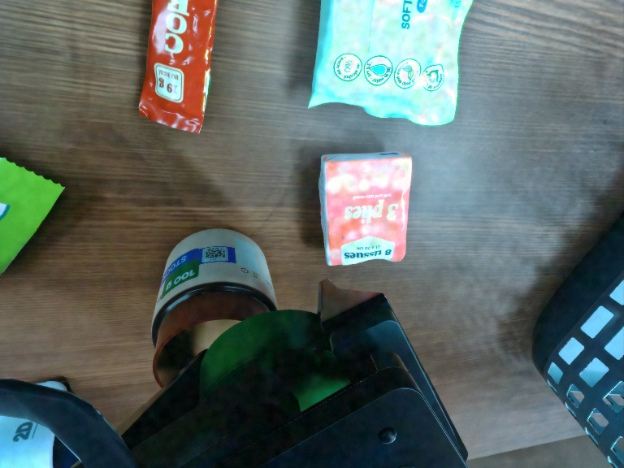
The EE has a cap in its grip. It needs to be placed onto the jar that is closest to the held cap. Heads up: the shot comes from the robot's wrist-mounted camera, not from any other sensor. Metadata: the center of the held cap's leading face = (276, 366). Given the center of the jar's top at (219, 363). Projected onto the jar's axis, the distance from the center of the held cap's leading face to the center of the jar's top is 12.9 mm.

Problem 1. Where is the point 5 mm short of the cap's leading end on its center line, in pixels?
(278, 375)
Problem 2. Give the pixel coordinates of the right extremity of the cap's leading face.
(346, 353)
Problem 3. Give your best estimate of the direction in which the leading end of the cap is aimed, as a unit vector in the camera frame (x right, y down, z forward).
[-0.24, -0.48, 0.84]
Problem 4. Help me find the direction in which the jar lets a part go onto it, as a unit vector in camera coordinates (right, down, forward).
[-0.24, -0.48, 0.84]
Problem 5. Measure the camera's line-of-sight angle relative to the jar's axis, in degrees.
48.7°
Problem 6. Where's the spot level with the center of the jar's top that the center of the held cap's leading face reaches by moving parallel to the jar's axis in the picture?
(272, 345)
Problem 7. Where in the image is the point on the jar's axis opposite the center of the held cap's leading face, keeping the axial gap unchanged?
(219, 386)
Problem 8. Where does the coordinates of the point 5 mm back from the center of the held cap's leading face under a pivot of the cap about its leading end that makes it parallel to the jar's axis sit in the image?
(278, 375)
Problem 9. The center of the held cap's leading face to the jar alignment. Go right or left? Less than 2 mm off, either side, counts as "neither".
Left
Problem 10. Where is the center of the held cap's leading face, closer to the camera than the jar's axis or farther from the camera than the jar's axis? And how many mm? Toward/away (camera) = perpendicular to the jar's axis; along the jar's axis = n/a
Closer, 6.4 mm
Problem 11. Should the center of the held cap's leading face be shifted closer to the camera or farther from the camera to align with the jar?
Farther
